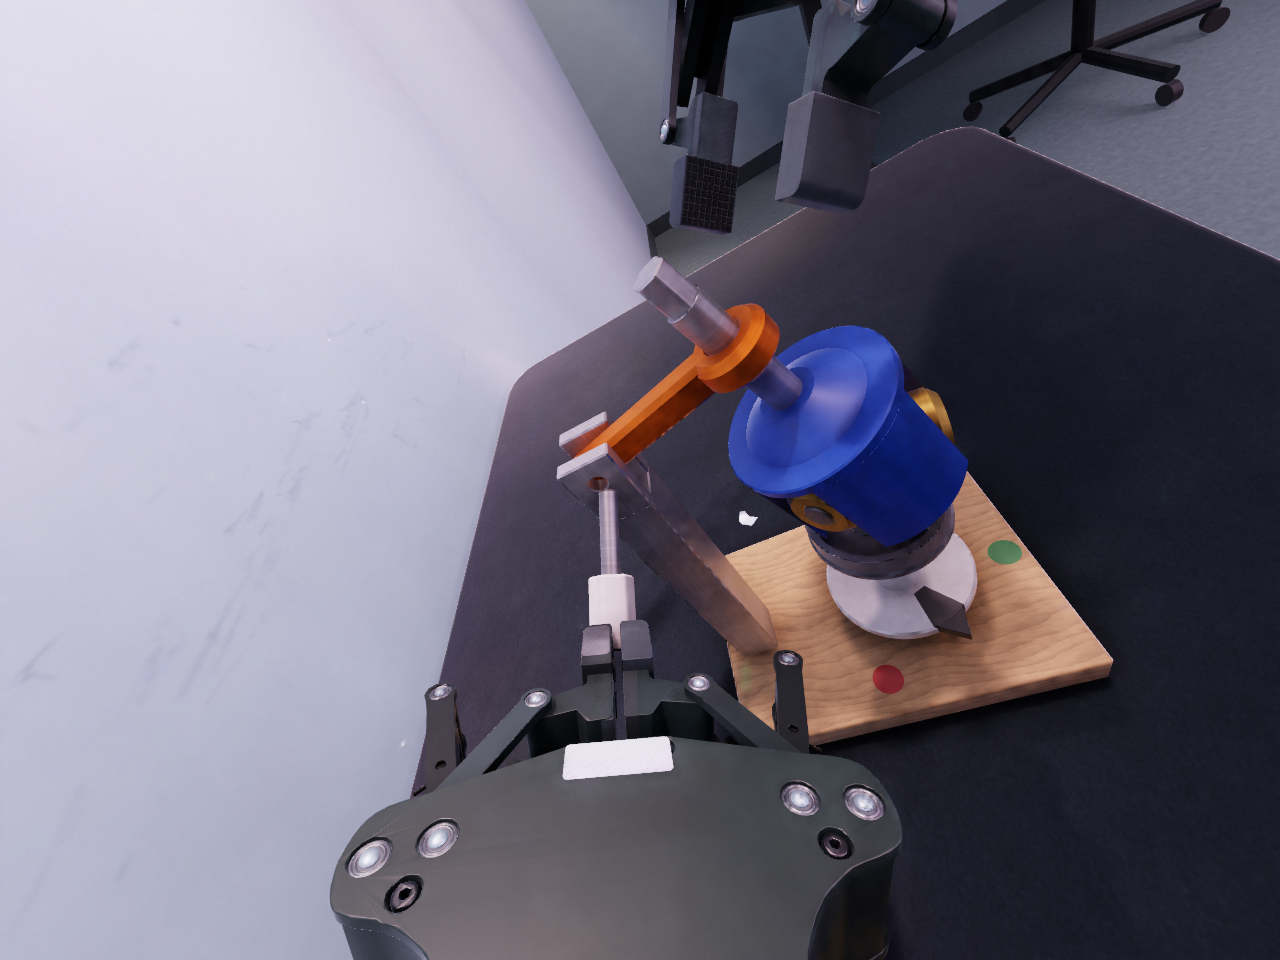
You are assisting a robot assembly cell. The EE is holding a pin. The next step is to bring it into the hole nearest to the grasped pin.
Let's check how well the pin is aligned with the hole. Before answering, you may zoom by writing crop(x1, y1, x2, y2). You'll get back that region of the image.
crop(540, 460, 660, 580)
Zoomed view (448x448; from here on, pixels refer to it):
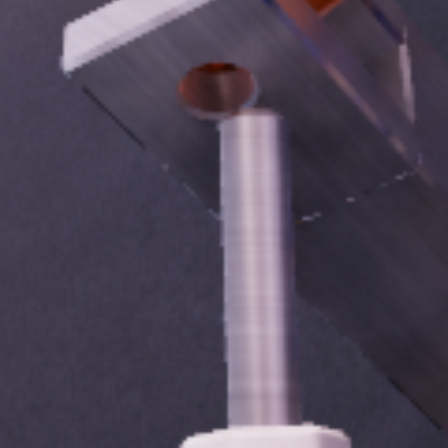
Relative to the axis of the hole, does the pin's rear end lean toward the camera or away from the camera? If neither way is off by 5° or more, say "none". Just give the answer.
away
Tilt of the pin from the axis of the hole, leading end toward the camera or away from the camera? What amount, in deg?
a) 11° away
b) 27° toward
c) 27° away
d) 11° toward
b
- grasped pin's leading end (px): [253, 114]
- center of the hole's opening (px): [217, 90]
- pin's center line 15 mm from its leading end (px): [259, 281]
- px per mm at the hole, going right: 11.2
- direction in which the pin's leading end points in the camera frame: [-0.06, -0.95, 0.30]
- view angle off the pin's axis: 73°
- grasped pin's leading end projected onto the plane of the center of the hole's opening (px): [252, 89]
